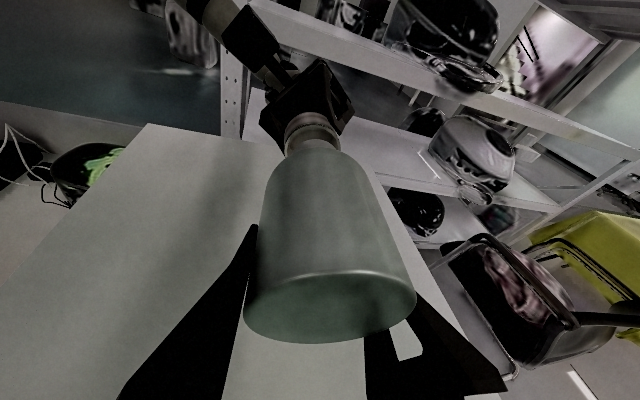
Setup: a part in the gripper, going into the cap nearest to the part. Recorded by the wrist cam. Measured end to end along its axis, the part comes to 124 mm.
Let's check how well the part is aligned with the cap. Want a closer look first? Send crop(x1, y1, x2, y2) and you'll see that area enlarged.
crop(140, 50, 470, 380)
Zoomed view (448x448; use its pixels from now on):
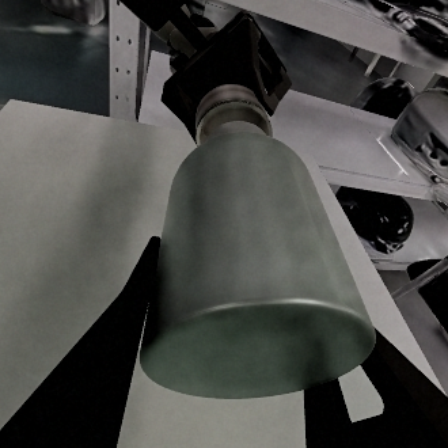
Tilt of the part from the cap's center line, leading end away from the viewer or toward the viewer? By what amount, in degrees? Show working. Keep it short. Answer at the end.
If it were straight, the part would be seen about 35° from end-on
It's seen about 31° from end-on
Its back end leans 35 - 31 = 4° toward the viewer, so its leading end points away from the viewer
Answer: away, 4°
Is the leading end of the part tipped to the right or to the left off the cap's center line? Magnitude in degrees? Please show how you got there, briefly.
Leading end at (237, 152)
50 mm back along its center line: (242, 204)
If it were straight, that would be at (248, 208)
The difference has a component of 4.3 px to the left
At about 1.99 px/mm, that's 4.3 / 1.99 = 2.2 mm
Its back end leans asin(2.2 / 50) = 3° that way, so its leading end points to the right
Answer: right, 3°
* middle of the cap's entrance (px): (234, 138)
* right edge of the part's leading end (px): (270, 146)
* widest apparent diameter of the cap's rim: 70 px
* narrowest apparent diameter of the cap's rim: 61 px
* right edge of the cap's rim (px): (269, 131)
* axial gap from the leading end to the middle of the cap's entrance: 16.3 mm
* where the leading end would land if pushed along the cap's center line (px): (234, 138)
